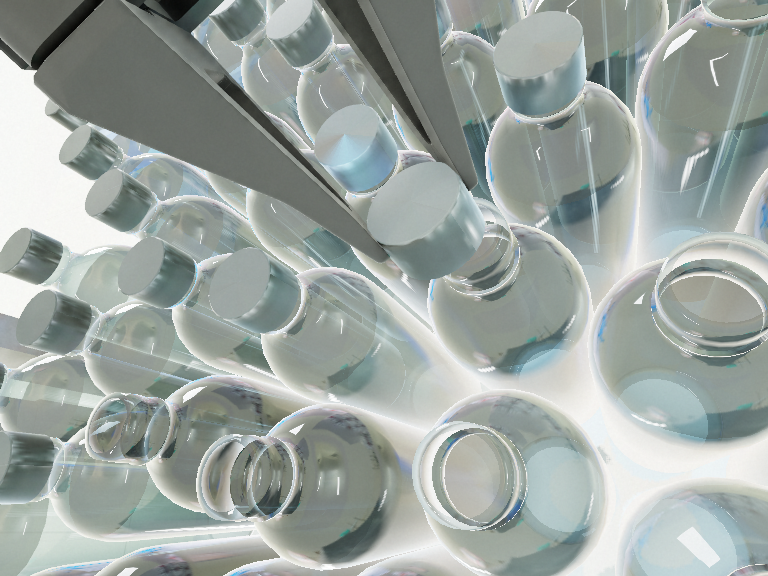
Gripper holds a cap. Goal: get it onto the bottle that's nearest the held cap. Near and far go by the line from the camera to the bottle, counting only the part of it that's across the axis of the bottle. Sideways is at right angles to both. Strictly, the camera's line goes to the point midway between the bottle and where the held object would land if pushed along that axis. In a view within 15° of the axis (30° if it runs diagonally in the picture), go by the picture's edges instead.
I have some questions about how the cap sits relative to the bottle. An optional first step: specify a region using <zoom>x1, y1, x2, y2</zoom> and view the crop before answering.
<zoom>390, 160, 570, 340</zoom>
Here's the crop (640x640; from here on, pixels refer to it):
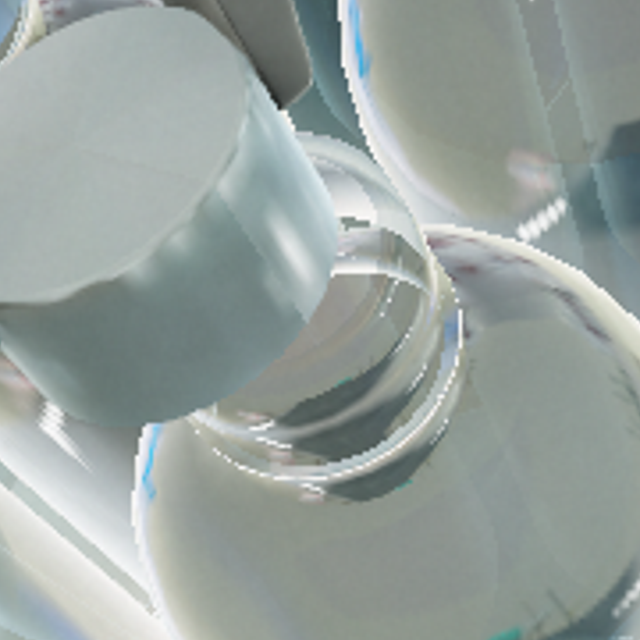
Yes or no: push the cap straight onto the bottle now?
No. Tilt the cap's back end 12 deg to the near side, pivoting on its bottom. Move the cap 7 mm right and 1 mm to the far side. Then push it straight on.
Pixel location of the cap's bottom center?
(172, 279)
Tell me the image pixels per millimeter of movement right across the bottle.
12.3
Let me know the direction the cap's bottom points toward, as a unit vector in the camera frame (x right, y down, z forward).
[0.52, 0.50, 0.69]
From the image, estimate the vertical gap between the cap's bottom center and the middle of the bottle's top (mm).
6 mm
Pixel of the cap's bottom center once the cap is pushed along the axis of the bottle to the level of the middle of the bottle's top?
(196, 312)
